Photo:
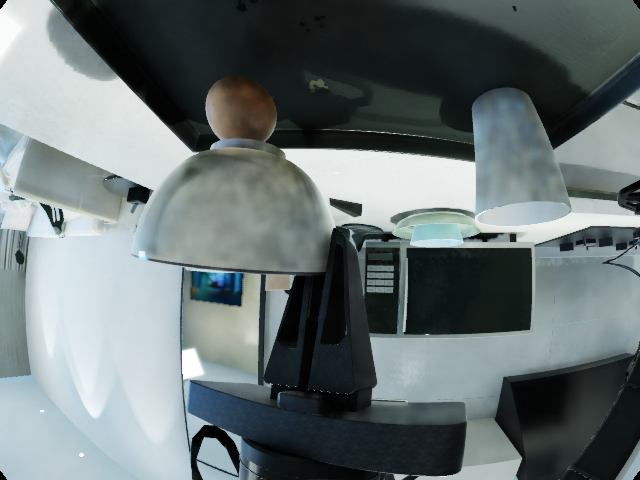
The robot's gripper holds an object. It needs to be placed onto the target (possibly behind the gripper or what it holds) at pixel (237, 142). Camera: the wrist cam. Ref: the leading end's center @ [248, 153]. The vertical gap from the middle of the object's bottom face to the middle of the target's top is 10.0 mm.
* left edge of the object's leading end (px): [210, 149]
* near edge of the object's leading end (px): [251, 139]
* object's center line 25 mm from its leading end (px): [242, 194]
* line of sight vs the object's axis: 70°
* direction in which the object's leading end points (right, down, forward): [0.08, -1.00, 0.05]
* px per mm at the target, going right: 1.6
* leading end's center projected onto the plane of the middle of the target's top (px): [250, 139]
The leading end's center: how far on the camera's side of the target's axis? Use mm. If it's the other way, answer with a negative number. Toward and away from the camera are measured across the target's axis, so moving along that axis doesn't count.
6.9
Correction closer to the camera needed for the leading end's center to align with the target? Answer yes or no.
no
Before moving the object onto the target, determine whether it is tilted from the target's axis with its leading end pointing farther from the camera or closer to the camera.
closer
